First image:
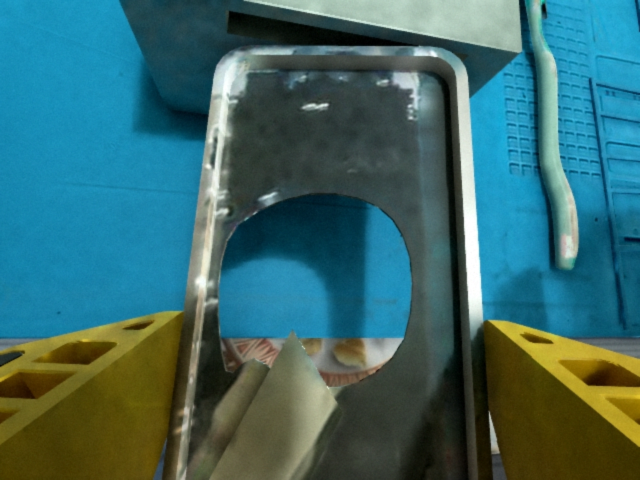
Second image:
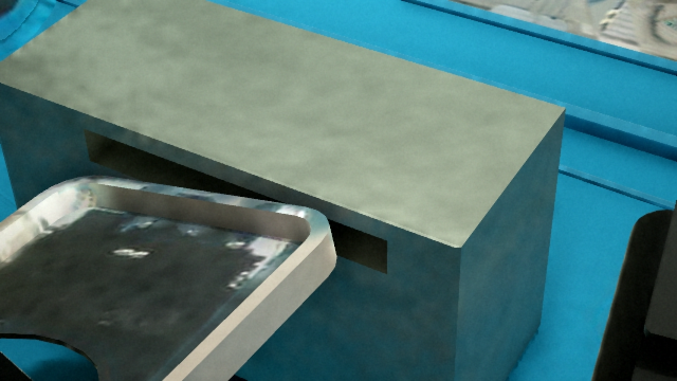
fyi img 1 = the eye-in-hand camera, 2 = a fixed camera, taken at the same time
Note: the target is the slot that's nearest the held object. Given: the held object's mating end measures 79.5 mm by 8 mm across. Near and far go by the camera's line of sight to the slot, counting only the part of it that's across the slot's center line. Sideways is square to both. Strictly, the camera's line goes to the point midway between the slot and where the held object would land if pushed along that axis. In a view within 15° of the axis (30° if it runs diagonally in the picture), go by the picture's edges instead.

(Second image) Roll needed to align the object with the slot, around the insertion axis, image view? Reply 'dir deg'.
cw 14

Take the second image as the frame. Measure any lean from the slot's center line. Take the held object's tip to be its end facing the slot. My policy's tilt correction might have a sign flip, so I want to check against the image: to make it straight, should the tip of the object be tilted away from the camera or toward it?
The tip should be tilted toward the camera.

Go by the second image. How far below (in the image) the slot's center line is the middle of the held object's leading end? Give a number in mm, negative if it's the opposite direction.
-2.5

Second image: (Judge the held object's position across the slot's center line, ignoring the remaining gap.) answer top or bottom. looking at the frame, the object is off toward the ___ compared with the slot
top

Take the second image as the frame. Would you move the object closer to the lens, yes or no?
Yes

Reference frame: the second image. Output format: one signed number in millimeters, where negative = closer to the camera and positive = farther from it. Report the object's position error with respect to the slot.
2.8
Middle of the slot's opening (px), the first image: (351, 44)
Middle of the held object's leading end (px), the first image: (339, 55)
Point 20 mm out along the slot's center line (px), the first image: (349, 99)
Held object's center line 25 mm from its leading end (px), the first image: (337, 122)
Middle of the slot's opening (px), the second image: (227, 197)
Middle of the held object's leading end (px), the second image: (203, 205)
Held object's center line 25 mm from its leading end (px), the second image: (131, 267)
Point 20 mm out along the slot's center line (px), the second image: (174, 250)
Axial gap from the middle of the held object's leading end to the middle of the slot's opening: 4.2 mm
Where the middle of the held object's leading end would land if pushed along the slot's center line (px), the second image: (214, 195)
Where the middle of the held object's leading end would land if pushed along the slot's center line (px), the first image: (339, 43)
